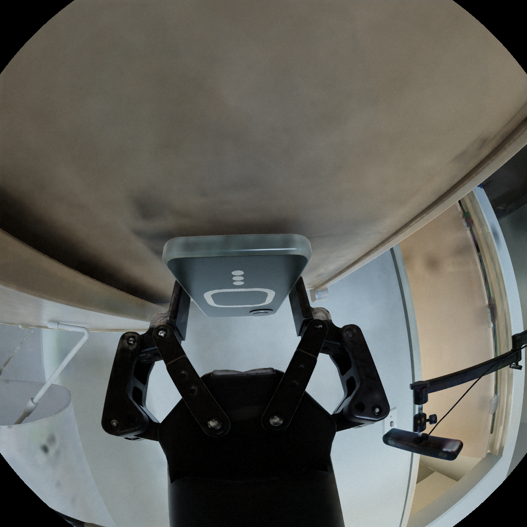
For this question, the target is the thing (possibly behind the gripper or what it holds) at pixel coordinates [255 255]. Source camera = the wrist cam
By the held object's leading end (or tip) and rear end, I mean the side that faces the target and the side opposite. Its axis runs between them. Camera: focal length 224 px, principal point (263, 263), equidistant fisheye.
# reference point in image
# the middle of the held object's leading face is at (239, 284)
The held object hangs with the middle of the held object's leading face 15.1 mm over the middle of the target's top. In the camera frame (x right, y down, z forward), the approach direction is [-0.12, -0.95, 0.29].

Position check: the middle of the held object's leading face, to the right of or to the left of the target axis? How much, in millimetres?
left, 13.5 mm

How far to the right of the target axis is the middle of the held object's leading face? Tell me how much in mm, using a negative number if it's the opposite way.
-13.5

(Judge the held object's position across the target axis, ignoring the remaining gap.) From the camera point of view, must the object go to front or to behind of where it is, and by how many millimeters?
To front, 20.1 mm

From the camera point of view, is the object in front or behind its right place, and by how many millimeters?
Behind, 20.1 mm

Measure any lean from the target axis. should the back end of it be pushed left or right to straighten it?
right

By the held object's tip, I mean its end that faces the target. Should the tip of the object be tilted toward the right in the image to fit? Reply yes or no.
no

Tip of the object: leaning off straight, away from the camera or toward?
Away

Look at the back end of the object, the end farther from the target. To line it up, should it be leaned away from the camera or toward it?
Away

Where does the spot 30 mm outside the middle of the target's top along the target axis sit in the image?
(260, 298)

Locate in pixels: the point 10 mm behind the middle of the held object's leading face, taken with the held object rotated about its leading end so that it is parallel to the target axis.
(240, 298)

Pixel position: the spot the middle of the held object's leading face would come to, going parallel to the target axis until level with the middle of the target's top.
(237, 265)

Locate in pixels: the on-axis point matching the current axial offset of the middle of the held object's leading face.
(257, 276)
